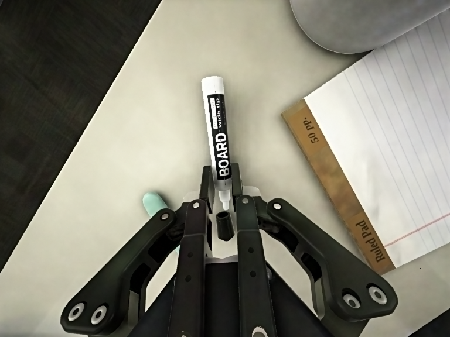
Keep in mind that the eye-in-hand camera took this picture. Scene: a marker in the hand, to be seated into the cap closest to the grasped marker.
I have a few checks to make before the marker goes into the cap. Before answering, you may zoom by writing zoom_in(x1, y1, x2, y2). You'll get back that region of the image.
zoom_in(180, 150, 280, 250)
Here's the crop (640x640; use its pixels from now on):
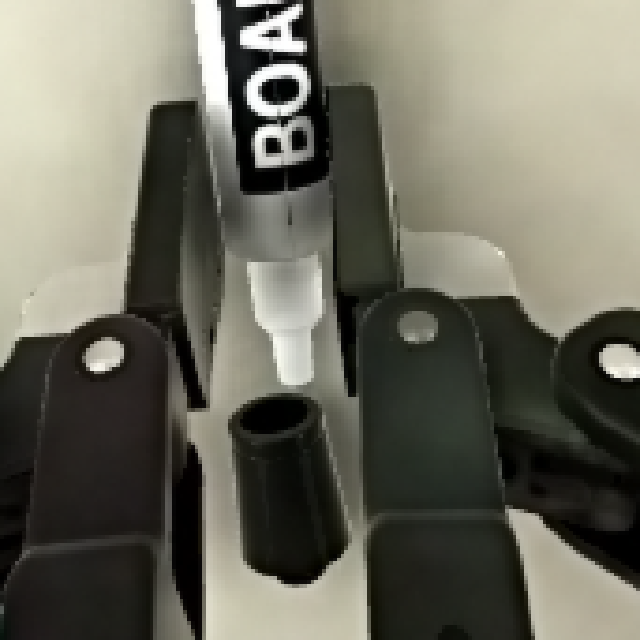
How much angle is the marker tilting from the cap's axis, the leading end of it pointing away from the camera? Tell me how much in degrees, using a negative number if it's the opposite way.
5
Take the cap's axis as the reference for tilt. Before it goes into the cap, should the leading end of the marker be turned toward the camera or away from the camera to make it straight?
toward
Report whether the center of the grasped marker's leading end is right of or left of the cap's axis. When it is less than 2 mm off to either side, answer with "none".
Right
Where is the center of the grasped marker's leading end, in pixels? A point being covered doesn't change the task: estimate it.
[296, 382]
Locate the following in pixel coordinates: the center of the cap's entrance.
[274, 416]
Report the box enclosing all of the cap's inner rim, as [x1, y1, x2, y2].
[240, 398, 307, 434]
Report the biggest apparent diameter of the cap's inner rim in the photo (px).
69 px
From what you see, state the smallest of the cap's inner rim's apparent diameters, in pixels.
34 px
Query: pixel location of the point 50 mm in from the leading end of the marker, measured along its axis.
[262, 70]
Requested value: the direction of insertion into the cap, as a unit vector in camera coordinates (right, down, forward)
[0.15, 0.97, 0.20]
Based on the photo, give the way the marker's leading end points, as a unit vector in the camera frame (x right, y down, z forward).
[0.10, 0.95, 0.28]
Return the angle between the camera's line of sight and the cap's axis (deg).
62°
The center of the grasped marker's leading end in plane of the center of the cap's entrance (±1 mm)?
No
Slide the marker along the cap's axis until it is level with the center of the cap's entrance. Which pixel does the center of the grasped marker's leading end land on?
[303, 422]
